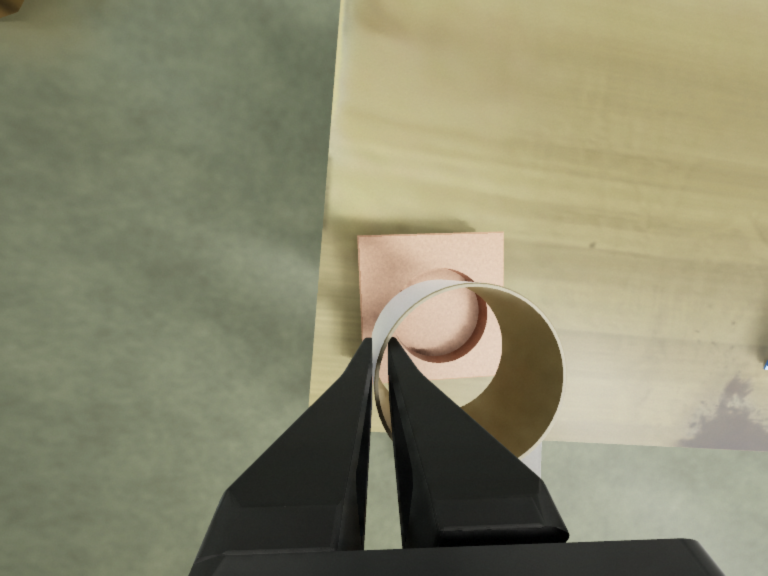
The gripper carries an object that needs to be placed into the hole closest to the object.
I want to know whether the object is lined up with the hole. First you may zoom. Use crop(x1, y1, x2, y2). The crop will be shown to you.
crop(270, 210, 540, 480)
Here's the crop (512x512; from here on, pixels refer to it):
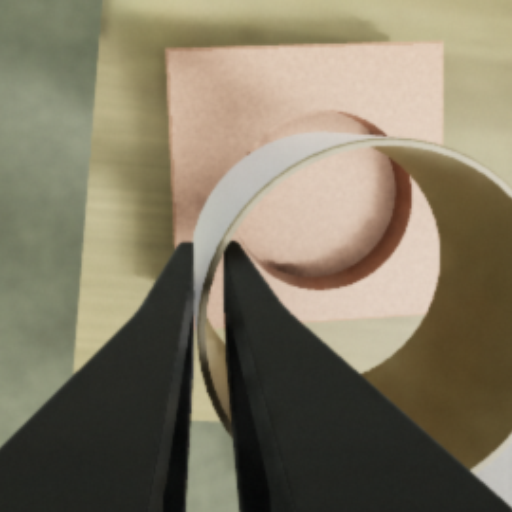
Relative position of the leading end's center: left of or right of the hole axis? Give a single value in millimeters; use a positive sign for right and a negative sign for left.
-21.0
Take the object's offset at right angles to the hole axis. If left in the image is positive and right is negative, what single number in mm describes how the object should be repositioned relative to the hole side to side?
-21.0 mm
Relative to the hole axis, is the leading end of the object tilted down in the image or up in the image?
down
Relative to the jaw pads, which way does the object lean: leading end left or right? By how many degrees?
left, 3°
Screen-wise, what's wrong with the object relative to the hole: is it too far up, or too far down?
It's too far down on the screen.
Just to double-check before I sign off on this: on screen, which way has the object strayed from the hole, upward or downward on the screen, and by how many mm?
Downward, 5.0 mm
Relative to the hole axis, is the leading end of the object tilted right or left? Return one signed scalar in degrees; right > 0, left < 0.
0
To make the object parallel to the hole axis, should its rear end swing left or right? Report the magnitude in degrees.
0°
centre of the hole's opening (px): [323, 201]
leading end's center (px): [320, 261]
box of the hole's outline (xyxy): [233, 110, 412, 290]
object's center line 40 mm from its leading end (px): [371, 311]
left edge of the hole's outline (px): [233, 202]
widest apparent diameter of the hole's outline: 182 px
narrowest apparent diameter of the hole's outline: 175 px
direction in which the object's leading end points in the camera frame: [-0.08, -0.06, 1.00]
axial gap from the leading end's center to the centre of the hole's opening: 67.7 mm
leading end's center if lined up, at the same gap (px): [387, 244]
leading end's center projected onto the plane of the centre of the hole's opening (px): [276, 213]
